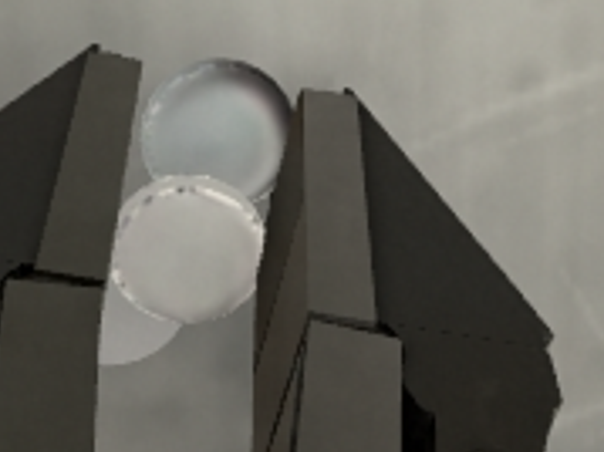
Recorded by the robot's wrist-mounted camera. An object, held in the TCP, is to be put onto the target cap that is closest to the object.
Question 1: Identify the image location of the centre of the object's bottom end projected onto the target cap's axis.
x=223, y=150

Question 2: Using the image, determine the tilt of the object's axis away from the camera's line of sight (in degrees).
26

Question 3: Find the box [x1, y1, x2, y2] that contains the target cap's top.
[141, 63, 299, 214]

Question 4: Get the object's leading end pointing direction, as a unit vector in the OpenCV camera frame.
[-0.04, -0.42, 0.91]

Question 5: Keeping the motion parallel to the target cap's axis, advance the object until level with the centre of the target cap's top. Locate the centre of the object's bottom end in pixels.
x=185, y=235

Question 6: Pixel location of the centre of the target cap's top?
x=220, y=141

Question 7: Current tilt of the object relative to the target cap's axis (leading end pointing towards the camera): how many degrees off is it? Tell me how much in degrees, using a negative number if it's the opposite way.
2

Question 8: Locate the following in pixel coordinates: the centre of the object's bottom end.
x=187, y=246

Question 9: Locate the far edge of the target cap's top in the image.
x=237, y=213

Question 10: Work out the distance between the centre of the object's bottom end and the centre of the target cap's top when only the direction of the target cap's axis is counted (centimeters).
0.36

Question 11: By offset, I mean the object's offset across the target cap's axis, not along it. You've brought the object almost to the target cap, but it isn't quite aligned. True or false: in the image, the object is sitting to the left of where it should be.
True

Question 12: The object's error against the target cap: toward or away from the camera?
Away

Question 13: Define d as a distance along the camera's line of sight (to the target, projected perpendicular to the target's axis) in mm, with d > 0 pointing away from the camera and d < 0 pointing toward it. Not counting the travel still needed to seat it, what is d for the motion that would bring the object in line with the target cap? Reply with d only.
-11.0
